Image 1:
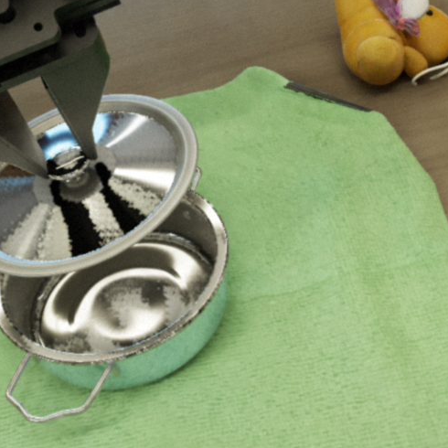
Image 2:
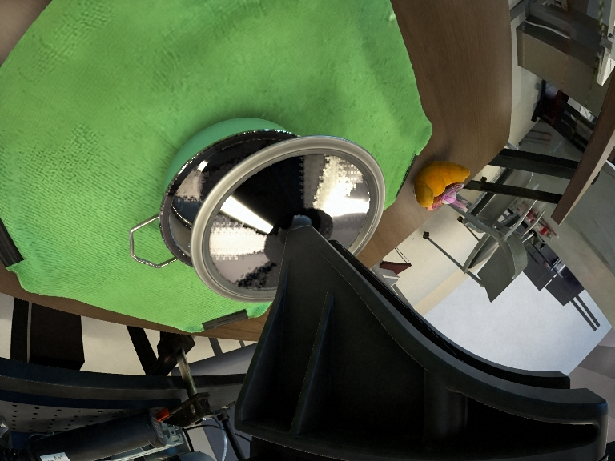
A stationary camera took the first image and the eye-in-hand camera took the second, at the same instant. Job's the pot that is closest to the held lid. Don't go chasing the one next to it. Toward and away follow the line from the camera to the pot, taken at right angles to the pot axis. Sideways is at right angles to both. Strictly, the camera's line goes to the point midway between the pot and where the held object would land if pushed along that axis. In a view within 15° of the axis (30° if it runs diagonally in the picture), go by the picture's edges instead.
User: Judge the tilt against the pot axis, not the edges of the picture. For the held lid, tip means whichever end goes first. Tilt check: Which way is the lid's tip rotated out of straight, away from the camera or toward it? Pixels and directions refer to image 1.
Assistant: The tip is rotated 2° toward the camera.
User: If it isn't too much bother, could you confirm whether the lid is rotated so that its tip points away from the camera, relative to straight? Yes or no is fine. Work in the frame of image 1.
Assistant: No
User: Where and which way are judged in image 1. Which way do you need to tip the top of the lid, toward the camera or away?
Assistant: toward
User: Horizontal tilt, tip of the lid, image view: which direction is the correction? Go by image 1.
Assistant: Left
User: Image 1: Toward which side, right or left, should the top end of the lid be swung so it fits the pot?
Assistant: right
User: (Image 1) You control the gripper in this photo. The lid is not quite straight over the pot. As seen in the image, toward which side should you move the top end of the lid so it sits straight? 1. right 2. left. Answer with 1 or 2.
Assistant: 1
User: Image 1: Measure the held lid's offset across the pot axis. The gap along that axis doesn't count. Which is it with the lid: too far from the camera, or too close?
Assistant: Too far from the camera, 15.9 mm.
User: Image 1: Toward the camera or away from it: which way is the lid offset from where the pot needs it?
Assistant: Away
